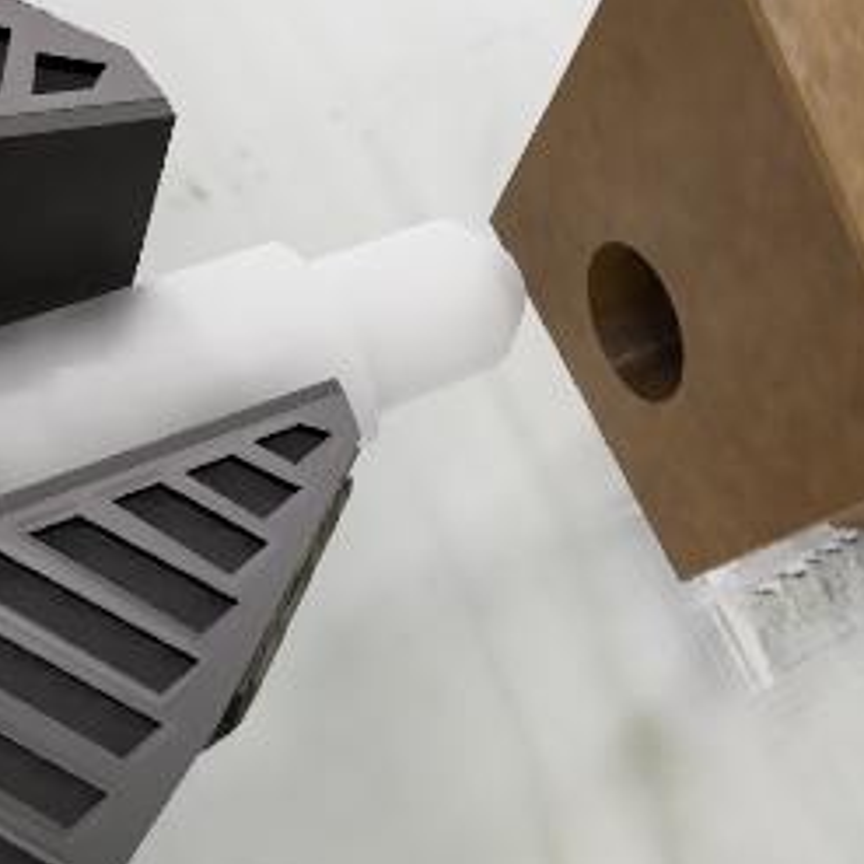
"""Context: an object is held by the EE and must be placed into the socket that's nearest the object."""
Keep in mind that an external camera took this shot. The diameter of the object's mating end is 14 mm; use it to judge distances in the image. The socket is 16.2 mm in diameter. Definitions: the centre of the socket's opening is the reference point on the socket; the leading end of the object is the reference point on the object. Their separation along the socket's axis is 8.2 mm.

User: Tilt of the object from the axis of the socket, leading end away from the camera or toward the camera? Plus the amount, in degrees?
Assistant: away, 1°
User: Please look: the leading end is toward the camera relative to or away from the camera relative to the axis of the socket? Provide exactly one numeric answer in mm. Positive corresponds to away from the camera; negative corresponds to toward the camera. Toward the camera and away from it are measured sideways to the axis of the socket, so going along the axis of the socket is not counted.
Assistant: 6.7
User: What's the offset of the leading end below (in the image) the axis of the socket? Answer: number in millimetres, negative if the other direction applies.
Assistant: -8.3
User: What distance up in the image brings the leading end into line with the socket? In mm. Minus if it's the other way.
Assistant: -8.3
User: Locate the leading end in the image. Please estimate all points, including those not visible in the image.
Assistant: (510, 280)
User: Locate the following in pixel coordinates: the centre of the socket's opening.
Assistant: (634, 326)
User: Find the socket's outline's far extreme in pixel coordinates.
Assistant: (597, 337)
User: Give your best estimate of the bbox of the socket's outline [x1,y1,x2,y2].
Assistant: [587, 241, 684, 403]
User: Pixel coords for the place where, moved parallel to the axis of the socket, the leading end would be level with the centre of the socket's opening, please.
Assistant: (573, 256)
